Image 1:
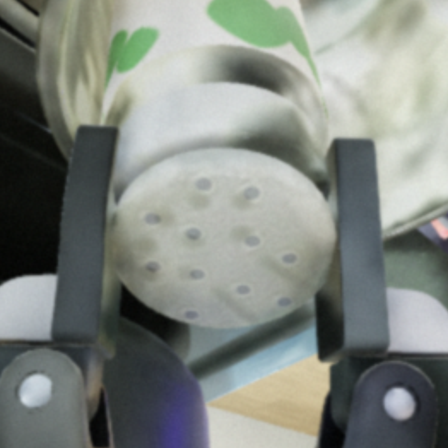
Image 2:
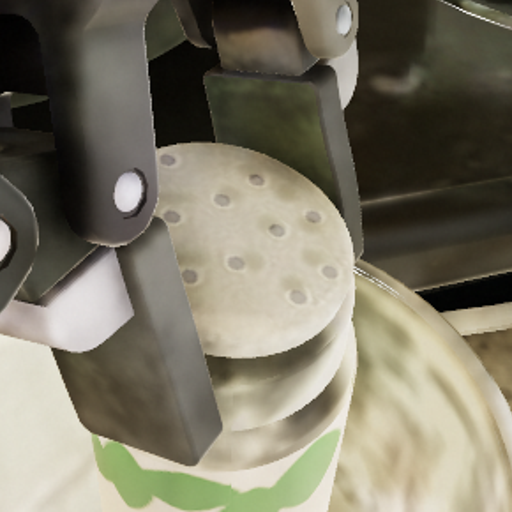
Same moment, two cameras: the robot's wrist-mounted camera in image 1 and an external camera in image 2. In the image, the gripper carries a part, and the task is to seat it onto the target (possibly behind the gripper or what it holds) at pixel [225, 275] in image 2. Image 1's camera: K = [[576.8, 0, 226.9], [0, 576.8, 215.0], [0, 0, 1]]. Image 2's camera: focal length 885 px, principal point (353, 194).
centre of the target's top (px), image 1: (222, 214)
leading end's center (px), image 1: (223, 237)
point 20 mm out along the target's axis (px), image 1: (230, 311)
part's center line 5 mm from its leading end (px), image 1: (222, 257)
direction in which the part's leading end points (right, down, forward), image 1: [0.01, -0.64, 0.77]
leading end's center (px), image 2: (223, 252)
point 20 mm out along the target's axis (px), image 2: (227, 180)
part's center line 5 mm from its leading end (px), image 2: (230, 230)
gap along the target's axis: 4.9 mm
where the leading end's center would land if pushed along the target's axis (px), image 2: (222, 273)
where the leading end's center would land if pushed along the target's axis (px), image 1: (221, 216)
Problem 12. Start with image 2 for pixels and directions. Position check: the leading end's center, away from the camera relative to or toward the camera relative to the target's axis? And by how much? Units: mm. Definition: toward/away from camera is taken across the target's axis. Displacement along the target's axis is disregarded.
0.3 mm away
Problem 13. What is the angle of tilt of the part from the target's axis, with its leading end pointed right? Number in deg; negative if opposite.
-12
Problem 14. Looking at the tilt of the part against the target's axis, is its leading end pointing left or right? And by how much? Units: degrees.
12° left
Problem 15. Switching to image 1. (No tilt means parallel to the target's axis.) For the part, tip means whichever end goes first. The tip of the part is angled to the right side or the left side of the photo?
It is angled to the right side.
